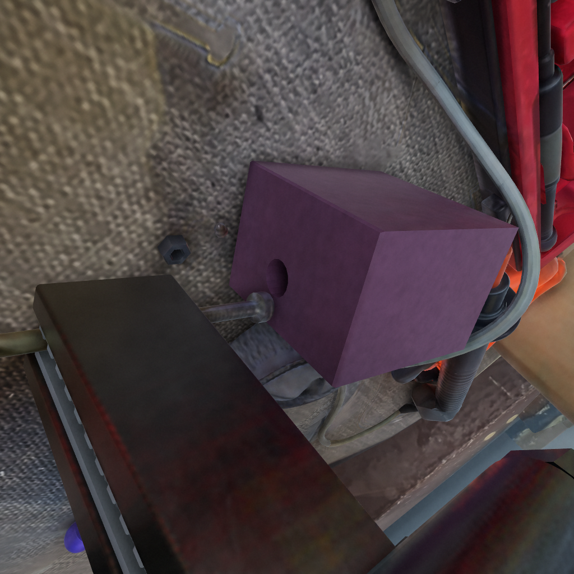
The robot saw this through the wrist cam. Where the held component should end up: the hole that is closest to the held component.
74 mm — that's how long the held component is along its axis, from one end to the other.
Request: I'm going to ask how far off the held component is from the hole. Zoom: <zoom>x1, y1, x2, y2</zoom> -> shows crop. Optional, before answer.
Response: <zoom>200, 240, 340, 380</zoom>
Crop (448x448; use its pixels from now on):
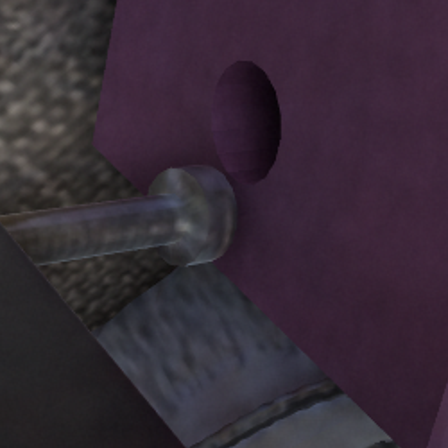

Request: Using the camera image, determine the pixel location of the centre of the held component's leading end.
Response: (214, 211)

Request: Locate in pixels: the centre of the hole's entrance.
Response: (245, 123)

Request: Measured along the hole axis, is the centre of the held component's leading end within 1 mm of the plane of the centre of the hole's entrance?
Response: yes

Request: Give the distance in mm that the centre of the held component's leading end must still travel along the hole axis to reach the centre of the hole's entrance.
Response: 0.6 mm

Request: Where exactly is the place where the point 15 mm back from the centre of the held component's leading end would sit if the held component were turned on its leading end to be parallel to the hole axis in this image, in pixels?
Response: (28, 237)

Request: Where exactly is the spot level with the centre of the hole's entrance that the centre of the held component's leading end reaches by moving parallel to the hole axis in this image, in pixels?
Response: (220, 210)

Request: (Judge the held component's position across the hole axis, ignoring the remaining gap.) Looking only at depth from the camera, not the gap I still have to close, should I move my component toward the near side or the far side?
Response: Toward the near side.

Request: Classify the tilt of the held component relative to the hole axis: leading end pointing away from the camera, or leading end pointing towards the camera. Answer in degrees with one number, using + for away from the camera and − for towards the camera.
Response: 8

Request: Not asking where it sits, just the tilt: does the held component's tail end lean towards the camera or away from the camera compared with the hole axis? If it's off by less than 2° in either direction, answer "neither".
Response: towards
